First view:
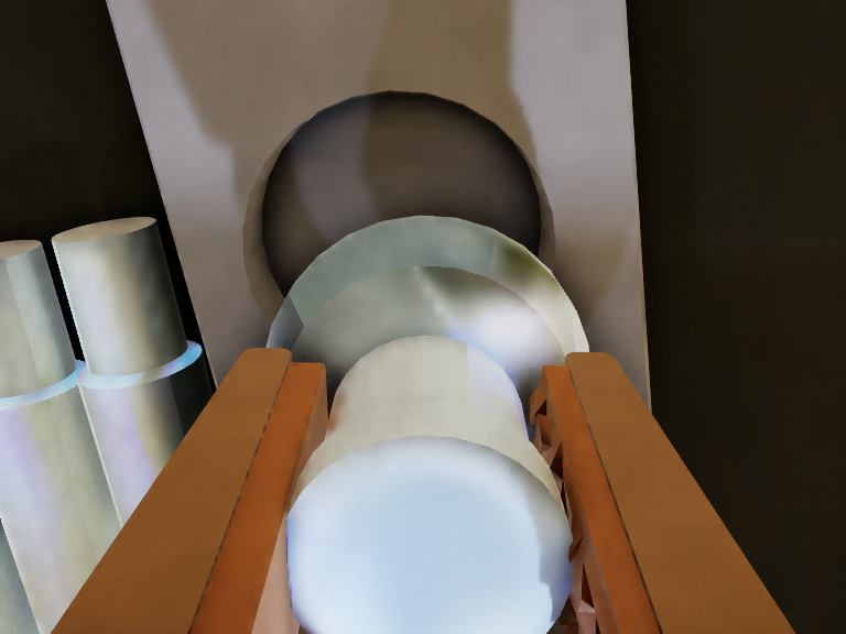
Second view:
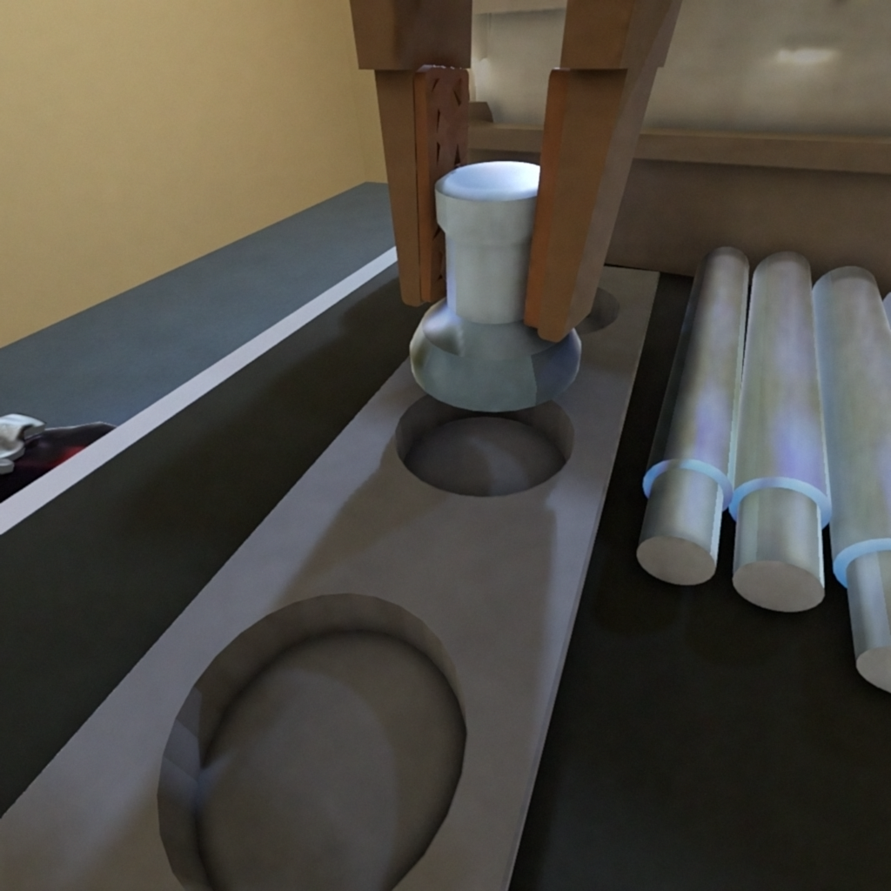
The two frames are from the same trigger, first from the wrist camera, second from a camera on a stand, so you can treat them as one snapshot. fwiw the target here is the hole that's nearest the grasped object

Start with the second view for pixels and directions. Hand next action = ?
Shift the grasped object 2.1 mm to the left and 10.4 mm toward the viewer. Then guide it straight in.
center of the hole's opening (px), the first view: [399, 253]
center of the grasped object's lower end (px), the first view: [426, 369]
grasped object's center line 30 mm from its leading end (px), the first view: [426, 539]
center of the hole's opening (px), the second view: [483, 430]
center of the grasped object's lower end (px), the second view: [494, 360]
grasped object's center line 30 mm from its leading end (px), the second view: [495, 202]
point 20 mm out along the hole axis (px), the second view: [482, 342]
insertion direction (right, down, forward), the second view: [0.05, 0.75, 0.66]
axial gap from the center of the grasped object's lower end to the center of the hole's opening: 10.0 mm
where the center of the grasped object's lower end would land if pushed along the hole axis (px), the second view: [493, 400]
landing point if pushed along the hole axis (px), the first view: [426, 335]
